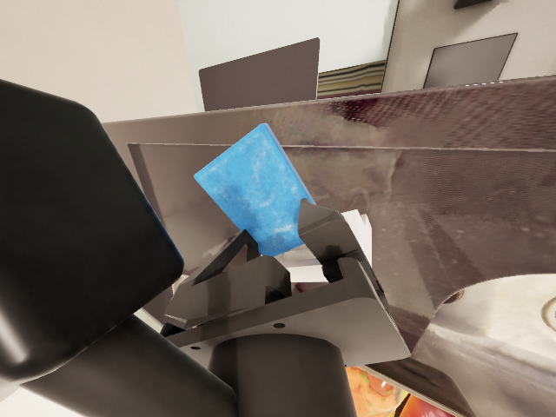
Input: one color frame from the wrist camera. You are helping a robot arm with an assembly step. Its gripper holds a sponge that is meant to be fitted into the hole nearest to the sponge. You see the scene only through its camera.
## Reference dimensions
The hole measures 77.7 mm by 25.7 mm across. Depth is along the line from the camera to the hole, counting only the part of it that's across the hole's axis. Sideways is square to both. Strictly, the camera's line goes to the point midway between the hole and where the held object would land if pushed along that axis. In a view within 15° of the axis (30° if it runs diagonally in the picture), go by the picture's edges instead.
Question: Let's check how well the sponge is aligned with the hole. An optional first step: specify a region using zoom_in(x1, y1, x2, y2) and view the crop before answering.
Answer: zoom_in(170, 130, 400, 360)
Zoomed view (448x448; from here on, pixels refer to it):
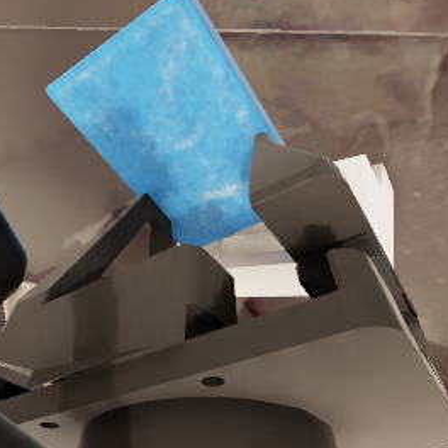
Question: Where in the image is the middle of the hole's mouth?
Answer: x=257, y=233
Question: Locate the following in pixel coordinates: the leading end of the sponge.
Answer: x=245, y=217
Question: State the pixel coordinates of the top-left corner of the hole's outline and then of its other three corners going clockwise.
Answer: x=210, y=224, x=327, y=203, x=325, y=245, x=197, y=258
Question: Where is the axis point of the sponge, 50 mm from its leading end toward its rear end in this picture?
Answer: x=192, y=145
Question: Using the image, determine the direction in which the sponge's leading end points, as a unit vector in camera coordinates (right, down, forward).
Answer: [0.54, 0.76, 0.36]
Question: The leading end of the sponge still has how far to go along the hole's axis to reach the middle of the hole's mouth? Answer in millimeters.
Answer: 16 mm
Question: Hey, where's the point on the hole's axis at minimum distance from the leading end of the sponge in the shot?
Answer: x=243, y=215
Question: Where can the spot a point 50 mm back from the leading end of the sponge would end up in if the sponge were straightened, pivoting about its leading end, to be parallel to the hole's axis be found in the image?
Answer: x=191, y=150
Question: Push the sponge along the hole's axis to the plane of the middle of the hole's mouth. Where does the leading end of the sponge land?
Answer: x=259, y=235
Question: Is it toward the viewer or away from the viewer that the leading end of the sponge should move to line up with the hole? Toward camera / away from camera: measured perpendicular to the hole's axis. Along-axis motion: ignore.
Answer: Away
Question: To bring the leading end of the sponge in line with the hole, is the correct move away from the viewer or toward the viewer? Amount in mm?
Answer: Away, 2 mm
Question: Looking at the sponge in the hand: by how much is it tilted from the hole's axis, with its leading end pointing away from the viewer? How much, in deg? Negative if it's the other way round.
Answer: -4
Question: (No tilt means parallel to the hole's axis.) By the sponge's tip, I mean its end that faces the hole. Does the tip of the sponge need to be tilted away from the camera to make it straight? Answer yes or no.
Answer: yes
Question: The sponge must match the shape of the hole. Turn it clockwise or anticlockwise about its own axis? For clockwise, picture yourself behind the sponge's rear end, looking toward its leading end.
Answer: Clockwise
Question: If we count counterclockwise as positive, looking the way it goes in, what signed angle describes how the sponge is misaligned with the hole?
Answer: 18°
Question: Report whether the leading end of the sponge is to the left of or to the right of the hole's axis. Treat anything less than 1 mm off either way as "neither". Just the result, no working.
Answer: neither
